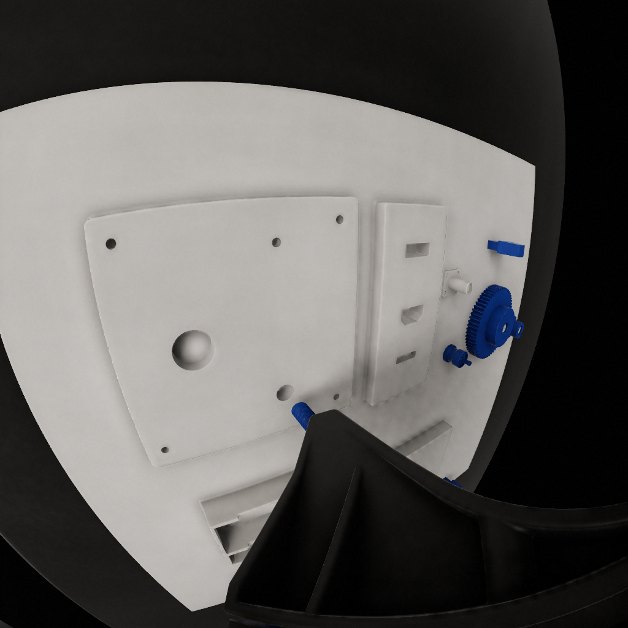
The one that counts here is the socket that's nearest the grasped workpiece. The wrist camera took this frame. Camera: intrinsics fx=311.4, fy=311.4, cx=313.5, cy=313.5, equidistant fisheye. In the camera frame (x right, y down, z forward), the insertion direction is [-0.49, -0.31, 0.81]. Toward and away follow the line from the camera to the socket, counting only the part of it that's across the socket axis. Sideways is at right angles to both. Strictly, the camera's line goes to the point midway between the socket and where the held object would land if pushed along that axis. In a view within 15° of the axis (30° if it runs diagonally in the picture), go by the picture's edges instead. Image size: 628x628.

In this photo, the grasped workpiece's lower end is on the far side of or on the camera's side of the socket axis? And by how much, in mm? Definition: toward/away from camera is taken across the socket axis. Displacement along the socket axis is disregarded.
Far side, 5.3 mm

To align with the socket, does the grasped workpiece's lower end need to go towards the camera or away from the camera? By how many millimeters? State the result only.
Towards, 5.3 mm

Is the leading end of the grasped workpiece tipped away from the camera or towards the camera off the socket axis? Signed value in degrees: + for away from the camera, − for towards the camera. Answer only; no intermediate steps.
7

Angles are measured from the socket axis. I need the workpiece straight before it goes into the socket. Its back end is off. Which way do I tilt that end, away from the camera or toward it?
Away from the camera.
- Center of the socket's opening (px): (285, 393)
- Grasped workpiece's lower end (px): (299, 409)
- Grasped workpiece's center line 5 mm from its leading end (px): (303, 414)
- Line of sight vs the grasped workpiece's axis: 38°
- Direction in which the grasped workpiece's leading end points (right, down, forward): [-0.43, -0.22, 0.87]
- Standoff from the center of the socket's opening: 8.8 mm
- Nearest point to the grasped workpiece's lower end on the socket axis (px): (293, 403)
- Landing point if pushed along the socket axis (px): (291, 399)
